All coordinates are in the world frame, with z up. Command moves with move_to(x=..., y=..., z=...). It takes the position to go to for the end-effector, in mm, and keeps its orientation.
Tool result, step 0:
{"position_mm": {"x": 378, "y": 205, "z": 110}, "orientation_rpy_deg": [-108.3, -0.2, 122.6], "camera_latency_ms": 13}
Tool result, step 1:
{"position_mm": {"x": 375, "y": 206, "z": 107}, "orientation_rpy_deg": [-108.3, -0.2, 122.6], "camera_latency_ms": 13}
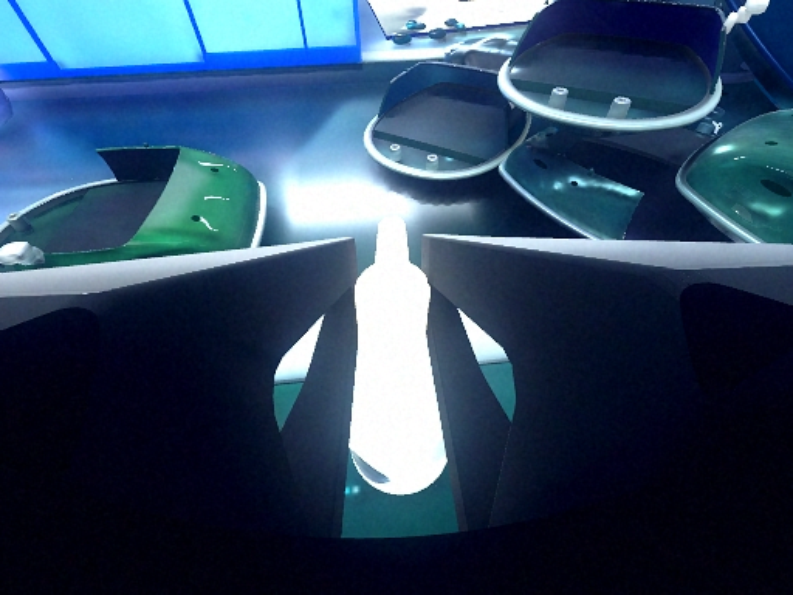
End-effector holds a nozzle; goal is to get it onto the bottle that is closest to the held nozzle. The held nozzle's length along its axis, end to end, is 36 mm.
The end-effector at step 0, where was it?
{"x": 378, "y": 205, "z": 110}

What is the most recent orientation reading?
[-108.3, -0.2, 122.6]

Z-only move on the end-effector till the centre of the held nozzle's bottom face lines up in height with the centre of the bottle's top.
move_to(x=375, y=206, z=81)
